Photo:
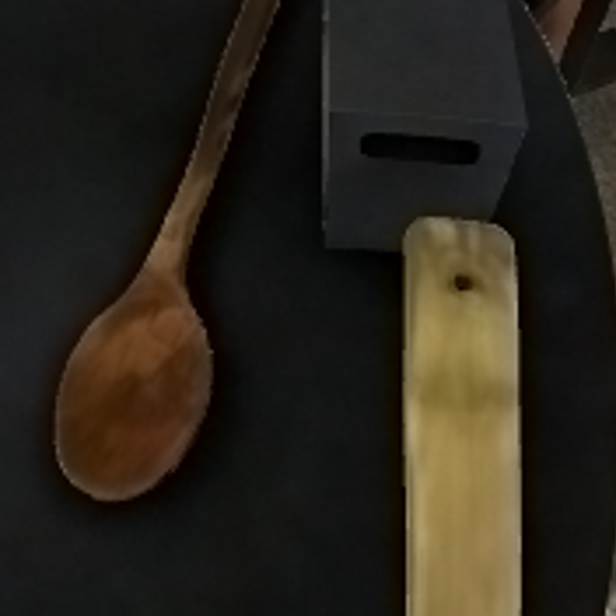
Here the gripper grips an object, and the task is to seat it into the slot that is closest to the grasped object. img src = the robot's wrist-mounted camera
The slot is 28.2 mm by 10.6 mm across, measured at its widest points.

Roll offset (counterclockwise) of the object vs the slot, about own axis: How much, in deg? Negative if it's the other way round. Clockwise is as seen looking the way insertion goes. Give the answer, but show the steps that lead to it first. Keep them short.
Across its leading end, its midline runs from (414, 219) to (502, 230)
Matched to the slot, that would run from (414, 220) to (502, 229)
So it's rolled about 2° clockwise
Final answer: -2
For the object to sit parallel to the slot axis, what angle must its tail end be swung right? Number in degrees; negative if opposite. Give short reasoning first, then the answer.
Leading end at (458, 224)
50 mm back along its center line: (467, 413)
If it were straight, that would be at (469, 419)
The difference has a component of 1.5 px left
At about 4.81 px/mm, that's 1.5 / 4.81 = 0.3 mm
Its tail end leans asin(0.3 / 50) = 0° that way
Final answer: 0
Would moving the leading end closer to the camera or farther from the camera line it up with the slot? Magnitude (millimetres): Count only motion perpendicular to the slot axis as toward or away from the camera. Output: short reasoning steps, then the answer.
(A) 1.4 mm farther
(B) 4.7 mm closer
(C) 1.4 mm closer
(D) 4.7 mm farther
Leading end at (458, 224), slot at (420, 148)
Gap along the axis ≈ 20.0 mm
Pushed straight in, it lands at (453, 159)
Its miss has a component of 11.3 px farther from the camera
Scale that way ≈ 2.43 px/mm
Offset = 11.3 / 2.43 = 4.7 mm
Final answer: B
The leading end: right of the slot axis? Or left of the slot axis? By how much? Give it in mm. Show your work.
Leading end at (458, 224), slot at (420, 148)
Gap along the axis ≈ 20.0 mm
Pushed straight in, it lands at (453, 159)
Its miss has a component of 32.0 px right
Scale that way ≈ 4.34 px/mm
Offset = 32.0 / 4.34 = 7.4 mm
Final answer: 7.4 mm right
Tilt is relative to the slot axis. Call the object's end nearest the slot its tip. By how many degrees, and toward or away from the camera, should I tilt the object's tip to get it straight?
4 degrees, toward the camera.
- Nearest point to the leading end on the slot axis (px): (425, 214)
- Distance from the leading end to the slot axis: 8.7 mm
